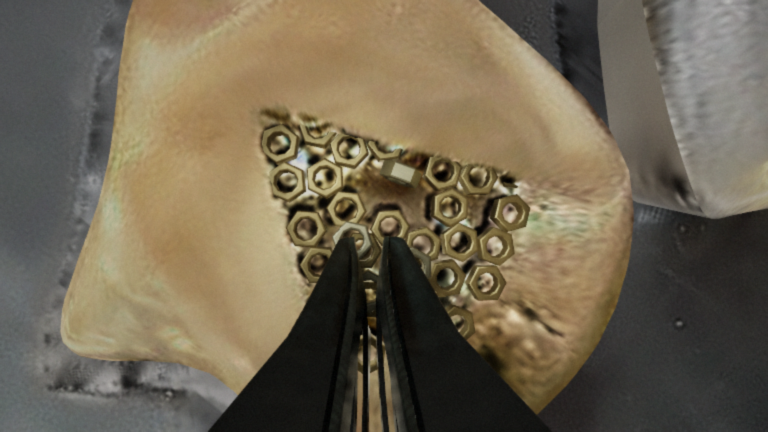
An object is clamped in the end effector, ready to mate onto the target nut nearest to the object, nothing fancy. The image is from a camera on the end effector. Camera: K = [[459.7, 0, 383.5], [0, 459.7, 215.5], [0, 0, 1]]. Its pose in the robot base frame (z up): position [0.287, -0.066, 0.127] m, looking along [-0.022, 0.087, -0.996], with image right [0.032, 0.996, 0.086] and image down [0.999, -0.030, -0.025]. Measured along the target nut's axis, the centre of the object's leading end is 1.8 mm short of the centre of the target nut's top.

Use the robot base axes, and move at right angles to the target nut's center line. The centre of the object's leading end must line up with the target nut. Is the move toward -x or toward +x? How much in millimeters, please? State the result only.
2.6 mm +x
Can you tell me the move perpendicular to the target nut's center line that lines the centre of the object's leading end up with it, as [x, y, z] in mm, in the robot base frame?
[2.6, 0.0, 0.0]
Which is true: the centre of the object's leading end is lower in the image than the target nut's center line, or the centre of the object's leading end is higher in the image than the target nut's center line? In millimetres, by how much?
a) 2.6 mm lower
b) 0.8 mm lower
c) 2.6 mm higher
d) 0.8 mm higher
c
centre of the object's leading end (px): (368, 289)
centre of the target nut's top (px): (368, 299)
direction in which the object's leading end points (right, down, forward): [-0.03, 0.03, 1.00]
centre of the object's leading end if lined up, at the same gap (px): (369, 301)
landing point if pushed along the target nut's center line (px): (368, 288)
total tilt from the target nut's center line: 3°
